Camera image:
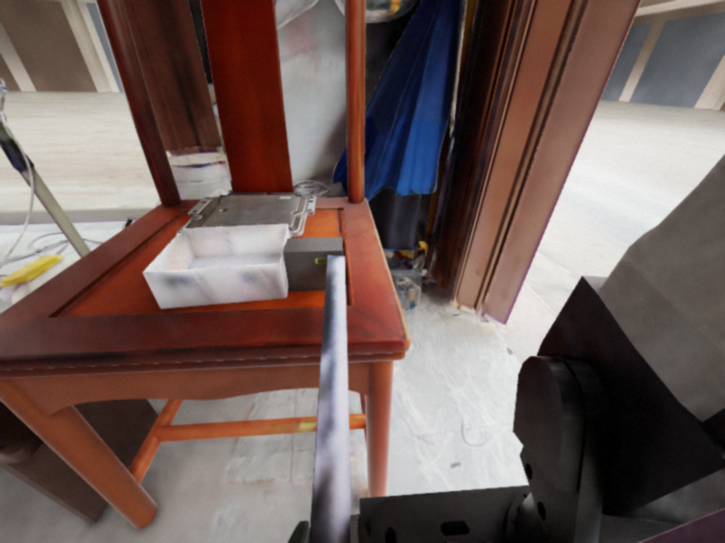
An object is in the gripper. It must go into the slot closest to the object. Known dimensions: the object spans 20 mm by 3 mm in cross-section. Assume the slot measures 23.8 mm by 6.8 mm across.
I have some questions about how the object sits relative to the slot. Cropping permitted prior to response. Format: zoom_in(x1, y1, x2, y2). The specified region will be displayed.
zoom_in(280, 210, 380, 310)
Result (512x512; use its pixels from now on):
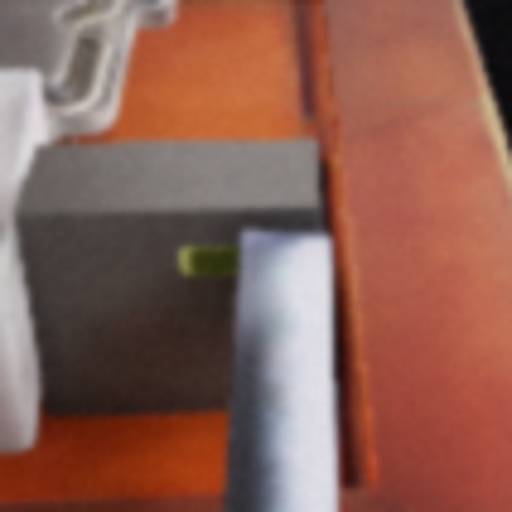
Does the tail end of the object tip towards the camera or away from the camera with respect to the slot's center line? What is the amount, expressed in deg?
2 degrees away
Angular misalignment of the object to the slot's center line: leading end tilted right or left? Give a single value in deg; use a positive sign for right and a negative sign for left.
0
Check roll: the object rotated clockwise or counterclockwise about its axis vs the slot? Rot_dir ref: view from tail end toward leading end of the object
Clockwise
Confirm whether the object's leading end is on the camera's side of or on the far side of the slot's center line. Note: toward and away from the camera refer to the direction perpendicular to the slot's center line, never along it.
Camera's side
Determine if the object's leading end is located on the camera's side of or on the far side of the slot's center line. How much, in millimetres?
8.4 mm to the camera's side
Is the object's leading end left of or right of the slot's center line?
Right
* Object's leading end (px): (285,238)
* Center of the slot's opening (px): (238,260)
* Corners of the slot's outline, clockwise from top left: (184,249), (290,246), (291,271), (187,274)
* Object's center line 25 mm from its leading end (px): (283,304)
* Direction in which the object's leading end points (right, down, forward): [-0.06, -0.59, 0.81]
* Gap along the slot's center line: 3.3 mm
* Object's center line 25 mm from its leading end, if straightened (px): (283,300)
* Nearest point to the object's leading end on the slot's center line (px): (238,268)
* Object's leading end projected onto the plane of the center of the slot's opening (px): (285,231)
